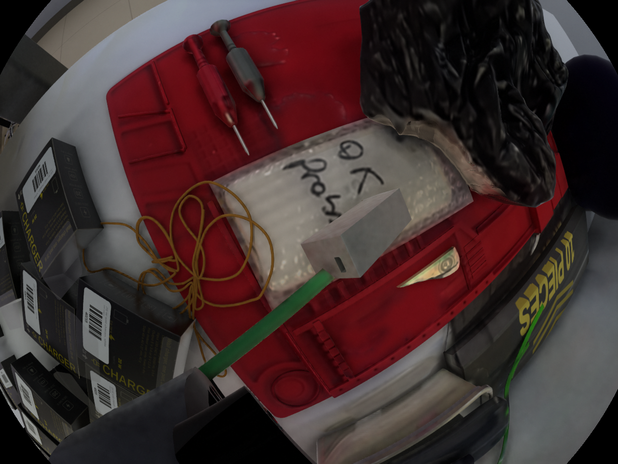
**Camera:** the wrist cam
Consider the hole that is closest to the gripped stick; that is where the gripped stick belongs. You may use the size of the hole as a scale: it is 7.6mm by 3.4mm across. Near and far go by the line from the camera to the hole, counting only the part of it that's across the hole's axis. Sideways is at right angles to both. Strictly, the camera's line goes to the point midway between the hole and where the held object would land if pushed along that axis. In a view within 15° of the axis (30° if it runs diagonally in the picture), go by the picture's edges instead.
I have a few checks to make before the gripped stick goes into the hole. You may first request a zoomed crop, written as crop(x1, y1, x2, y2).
crop(270, 230, 370, 330)
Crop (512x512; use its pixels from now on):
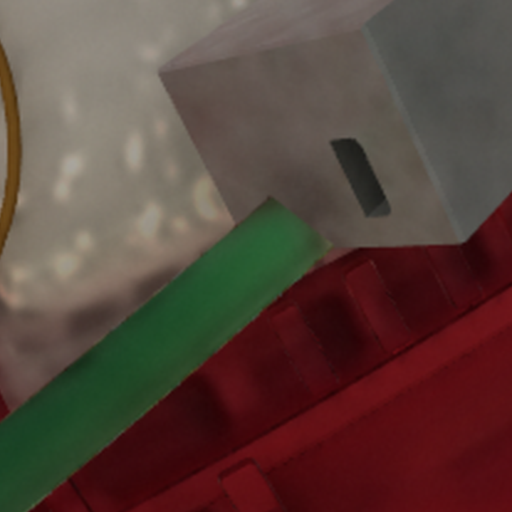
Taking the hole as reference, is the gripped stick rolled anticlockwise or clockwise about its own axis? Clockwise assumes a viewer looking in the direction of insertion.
Anticlockwise
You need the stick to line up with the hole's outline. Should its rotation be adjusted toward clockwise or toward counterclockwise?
It should be adjusted toward clockwise.
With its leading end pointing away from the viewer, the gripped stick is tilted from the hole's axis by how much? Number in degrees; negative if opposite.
+1
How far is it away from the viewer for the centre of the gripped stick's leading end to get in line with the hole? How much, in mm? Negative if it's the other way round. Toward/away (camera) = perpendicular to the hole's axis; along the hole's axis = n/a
-6
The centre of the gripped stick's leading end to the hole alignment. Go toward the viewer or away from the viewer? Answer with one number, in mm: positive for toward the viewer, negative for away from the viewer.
+6
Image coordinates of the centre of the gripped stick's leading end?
(307, 222)
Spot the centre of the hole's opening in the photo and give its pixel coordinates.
(361, 178)
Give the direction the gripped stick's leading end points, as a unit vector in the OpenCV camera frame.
[0.65, -0.42, 0.63]
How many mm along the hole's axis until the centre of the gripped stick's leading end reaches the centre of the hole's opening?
3 mm
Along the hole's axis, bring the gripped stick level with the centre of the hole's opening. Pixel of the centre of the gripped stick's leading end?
(327, 204)
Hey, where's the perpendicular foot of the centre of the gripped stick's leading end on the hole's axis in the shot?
(341, 196)
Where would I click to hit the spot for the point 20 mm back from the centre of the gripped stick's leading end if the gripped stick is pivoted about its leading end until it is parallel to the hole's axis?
(147, 362)
